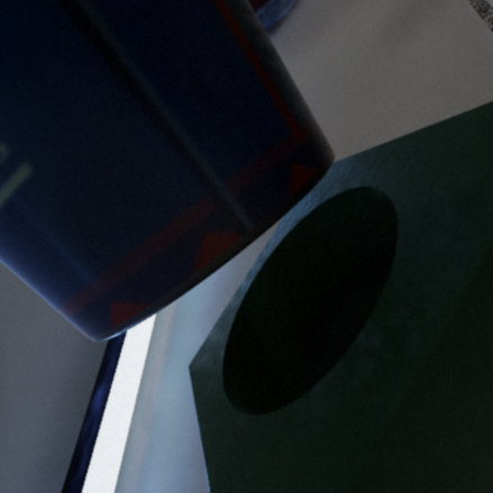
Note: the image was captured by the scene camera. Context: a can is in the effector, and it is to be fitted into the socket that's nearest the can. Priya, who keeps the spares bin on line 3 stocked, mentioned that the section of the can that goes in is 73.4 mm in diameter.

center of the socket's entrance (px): (292, 288)
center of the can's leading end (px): (216, 240)
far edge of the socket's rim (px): (260, 268)
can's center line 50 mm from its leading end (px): (63, 50)
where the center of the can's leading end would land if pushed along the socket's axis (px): (296, 292)
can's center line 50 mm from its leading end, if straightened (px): (3, 100)

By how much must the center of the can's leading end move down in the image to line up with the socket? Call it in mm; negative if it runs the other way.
0

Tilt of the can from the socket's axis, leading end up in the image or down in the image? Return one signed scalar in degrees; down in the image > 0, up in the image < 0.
18

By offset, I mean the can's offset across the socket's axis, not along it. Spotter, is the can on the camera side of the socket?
Yes

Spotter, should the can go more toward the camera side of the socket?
No
